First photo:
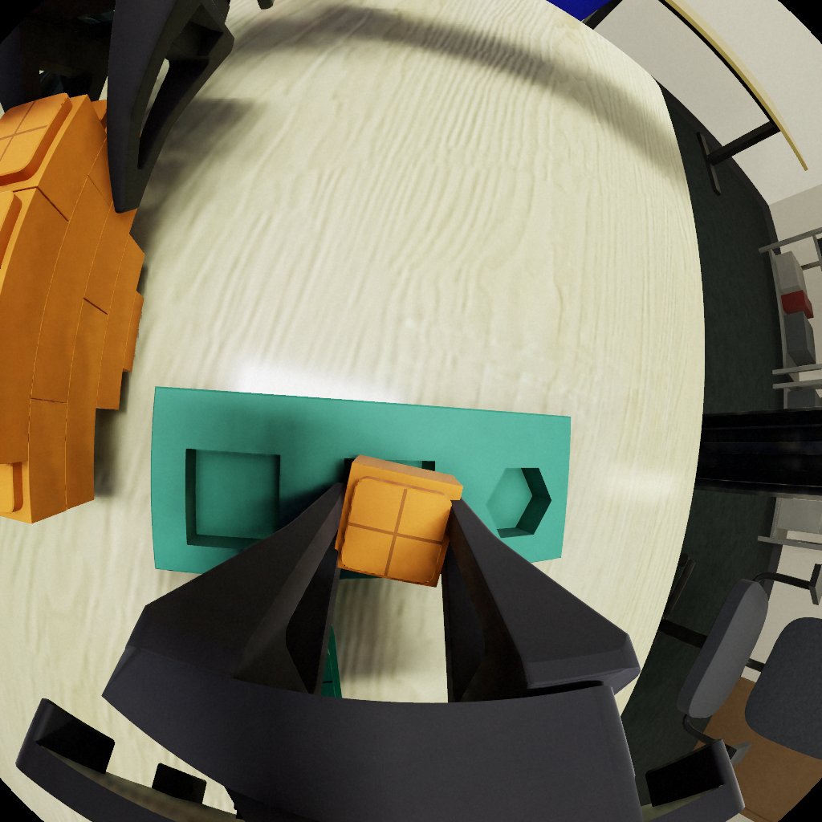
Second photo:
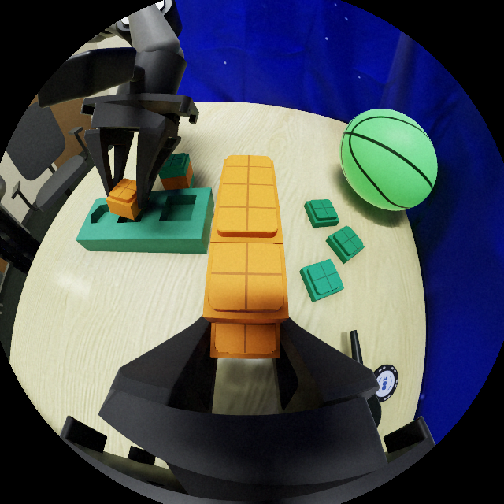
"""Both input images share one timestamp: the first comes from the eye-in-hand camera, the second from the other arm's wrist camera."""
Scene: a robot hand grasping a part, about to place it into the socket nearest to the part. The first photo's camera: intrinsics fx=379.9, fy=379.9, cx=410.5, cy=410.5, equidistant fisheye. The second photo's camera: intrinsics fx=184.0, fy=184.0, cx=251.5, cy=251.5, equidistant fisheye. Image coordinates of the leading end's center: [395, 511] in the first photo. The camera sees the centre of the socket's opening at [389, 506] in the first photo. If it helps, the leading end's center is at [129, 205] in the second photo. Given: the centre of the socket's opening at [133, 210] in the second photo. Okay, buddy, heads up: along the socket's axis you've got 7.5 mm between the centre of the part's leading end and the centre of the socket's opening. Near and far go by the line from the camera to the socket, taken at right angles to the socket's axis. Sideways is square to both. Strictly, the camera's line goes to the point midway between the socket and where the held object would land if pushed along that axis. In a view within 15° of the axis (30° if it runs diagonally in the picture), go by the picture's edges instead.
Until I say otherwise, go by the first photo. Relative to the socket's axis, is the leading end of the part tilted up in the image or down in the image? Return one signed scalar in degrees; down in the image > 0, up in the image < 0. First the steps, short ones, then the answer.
Leading end at [395, 511]
20 mm back along its center line: [395, 529]
If it were straight, that would be at [414, 525]
The difference has a component of 3.4 px down in the image
At about 3.41 px/mm, that's 3.4 / 3.41 = 1.0 mm
Its back end leans asin(1.0 / 20) = 3° that way, so its leading end points up in the image
=> -3

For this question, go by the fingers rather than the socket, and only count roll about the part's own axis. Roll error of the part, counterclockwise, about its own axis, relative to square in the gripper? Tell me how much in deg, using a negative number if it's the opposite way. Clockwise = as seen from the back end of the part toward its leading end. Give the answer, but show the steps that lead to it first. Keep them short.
Across its leading end, its midline runs from [349, 500] to [442, 520]
Square in the fingers, that would run from [348, 508] to [443, 513]
So it's rolled about 10° clockwise
=> -10

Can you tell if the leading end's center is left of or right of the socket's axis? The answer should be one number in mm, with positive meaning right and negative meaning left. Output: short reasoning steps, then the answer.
Leading end at [395, 511], socket at [389, 506]
Gap along the axis ≈ 7.5 mm
Pushed straight in, it lands at [390, 507]
Its miss has a component of 0.9 px right
Scale that way ≈ 2.78 px/mm
Offset = 0.9 / 2.78 = 0.3 mm
=> 0.3

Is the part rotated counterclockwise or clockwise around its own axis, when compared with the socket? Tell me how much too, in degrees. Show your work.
Across its leading end, its midline runs from [349, 500] to [442, 520]
Matched to the socket, that would run from [348, 508] to [443, 513]
So it's rolled about 10° clockwise
=> 10° clockwise

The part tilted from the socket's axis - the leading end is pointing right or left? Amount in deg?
16° right

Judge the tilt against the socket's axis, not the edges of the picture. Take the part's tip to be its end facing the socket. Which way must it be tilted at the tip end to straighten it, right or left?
left
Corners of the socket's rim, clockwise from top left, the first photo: [344, 458], [435, 461], [430, 549], [341, 552]
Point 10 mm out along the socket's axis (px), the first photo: [396, 512]
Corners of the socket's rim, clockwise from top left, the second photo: [127, 199], [150, 197], [140, 221], [116, 223]
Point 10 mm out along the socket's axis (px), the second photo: [129, 203]
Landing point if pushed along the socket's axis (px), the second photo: [132, 209]

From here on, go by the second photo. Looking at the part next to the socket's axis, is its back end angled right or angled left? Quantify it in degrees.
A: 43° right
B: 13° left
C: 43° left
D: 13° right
D

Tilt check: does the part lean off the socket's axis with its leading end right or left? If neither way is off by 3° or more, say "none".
Left

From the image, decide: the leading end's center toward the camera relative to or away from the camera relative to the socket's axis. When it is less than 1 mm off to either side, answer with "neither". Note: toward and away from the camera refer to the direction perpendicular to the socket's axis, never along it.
neither

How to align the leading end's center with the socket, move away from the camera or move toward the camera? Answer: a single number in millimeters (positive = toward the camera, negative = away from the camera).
0.4
